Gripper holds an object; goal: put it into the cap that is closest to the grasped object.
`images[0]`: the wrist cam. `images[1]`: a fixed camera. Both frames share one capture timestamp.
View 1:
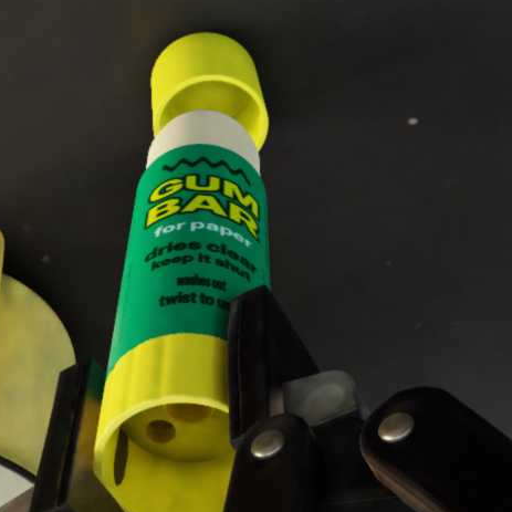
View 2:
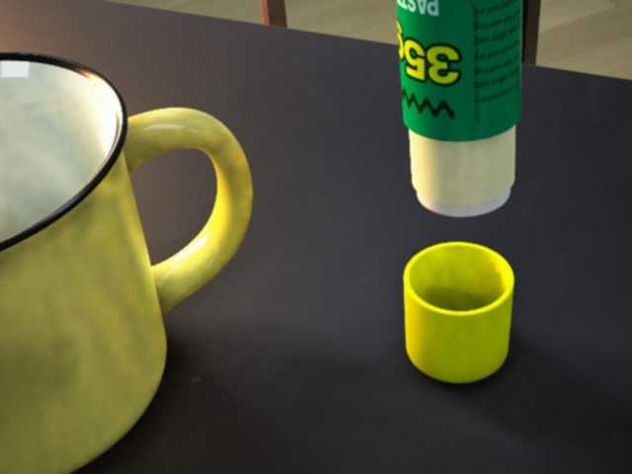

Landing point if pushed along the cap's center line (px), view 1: (197, 108)
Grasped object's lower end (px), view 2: (463, 193)
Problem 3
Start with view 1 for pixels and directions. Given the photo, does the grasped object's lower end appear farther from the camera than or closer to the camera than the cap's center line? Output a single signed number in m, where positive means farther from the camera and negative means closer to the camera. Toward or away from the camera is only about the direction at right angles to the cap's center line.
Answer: -0.006
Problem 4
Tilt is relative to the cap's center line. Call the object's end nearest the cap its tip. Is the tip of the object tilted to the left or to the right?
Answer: The tip is tilted to the right.
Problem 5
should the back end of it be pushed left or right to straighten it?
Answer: right
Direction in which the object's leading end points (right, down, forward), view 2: [0.11, 0.83, 0.54]
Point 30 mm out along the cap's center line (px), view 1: (220, 186)
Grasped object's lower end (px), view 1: (204, 154)
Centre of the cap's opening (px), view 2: (458, 276)
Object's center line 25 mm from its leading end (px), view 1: (201, 205)
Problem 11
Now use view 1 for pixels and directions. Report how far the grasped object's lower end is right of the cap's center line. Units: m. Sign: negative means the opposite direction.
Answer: -0.003
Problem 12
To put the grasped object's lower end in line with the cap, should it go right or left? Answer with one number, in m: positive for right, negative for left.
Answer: 0.003
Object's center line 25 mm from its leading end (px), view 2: (461, 109)
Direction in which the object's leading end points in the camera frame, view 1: [0.03, -0.48, 0.88]
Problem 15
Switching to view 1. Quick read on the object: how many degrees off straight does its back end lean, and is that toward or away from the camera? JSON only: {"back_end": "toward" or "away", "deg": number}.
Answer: {"back_end": "toward", "deg": 4}
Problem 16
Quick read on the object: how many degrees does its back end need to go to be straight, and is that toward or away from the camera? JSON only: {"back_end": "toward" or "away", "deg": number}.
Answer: {"back_end": "away", "deg": 4}
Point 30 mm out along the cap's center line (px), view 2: (460, 191)
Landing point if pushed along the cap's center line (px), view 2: (461, 261)
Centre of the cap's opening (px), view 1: (211, 127)
